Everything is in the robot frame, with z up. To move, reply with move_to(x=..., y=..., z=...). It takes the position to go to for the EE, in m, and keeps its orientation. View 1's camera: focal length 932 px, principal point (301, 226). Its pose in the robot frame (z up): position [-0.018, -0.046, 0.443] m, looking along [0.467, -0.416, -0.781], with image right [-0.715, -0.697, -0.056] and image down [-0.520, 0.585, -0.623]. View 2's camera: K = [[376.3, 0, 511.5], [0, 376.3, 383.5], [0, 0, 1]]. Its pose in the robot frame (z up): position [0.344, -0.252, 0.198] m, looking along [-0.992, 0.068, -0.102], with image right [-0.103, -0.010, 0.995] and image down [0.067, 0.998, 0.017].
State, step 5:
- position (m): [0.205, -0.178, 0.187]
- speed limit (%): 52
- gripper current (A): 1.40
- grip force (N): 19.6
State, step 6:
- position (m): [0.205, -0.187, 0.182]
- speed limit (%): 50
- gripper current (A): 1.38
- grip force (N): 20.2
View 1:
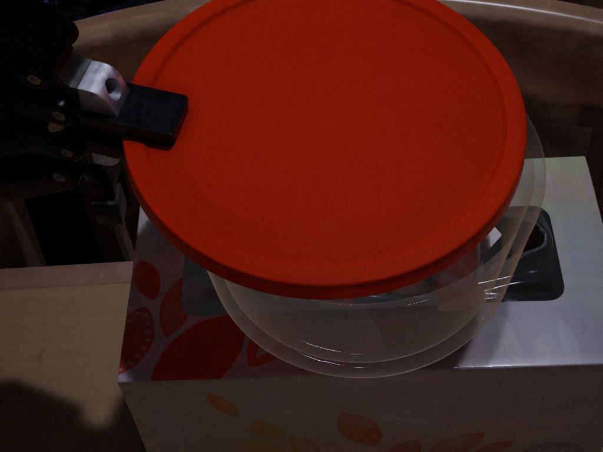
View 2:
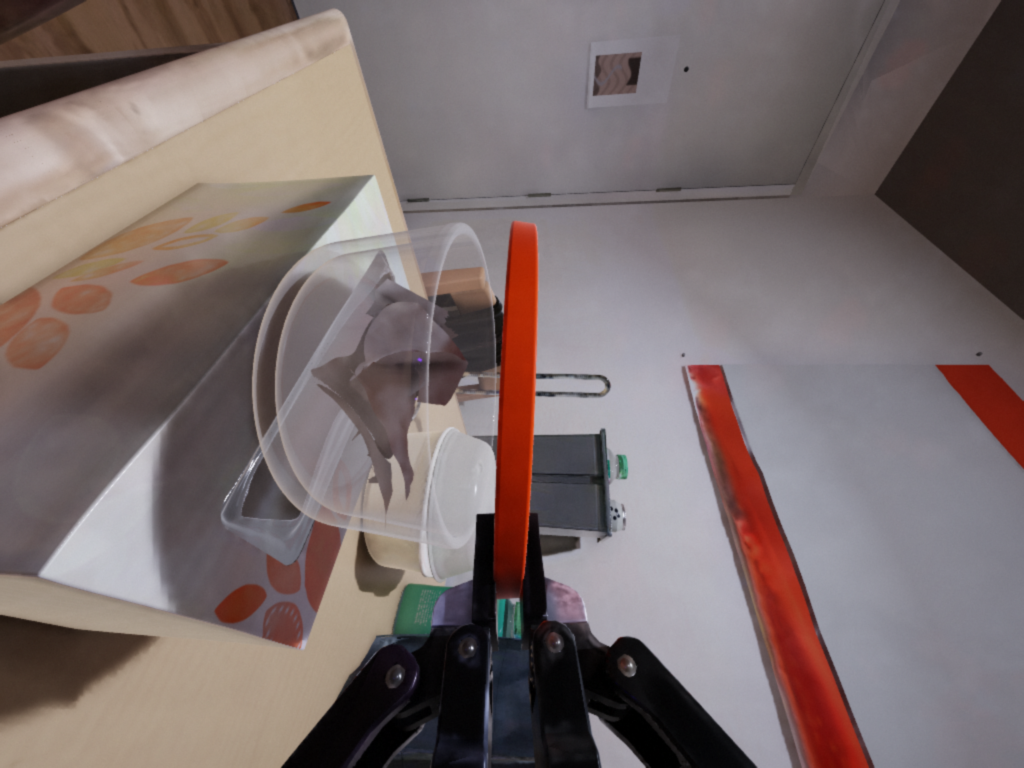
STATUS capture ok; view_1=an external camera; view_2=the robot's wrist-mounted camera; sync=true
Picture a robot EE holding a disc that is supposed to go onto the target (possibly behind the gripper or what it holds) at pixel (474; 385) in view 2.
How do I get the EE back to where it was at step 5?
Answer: move_to(x=0.205, y=-0.178, z=0.187)
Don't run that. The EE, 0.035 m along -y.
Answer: move_to(x=0.205, y=-0.222, z=0.182)
